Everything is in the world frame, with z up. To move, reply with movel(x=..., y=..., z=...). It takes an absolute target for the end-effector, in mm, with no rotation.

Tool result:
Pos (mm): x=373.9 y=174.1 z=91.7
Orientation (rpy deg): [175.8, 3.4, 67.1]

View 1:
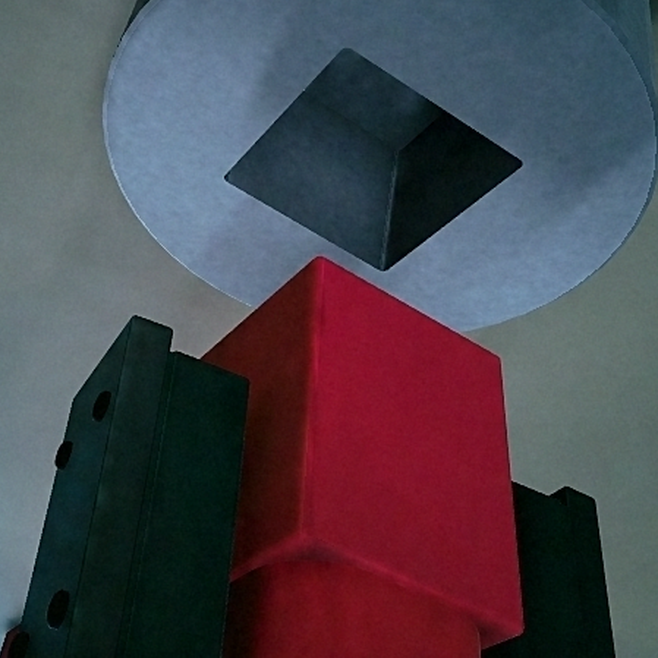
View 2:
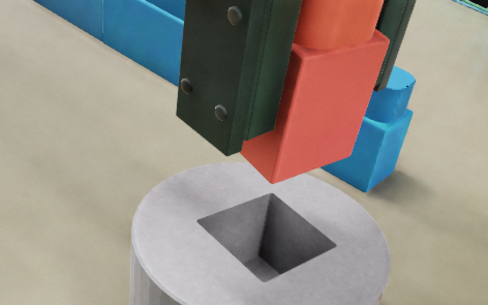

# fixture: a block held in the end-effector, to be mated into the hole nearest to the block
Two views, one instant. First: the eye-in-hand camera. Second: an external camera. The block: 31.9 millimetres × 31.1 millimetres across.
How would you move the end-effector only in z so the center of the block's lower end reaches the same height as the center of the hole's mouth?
movel(x=373.9, y=174.1, z=55.3)
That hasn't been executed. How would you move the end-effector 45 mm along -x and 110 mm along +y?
movel(x=328.9, y=284.1, z=91.7)
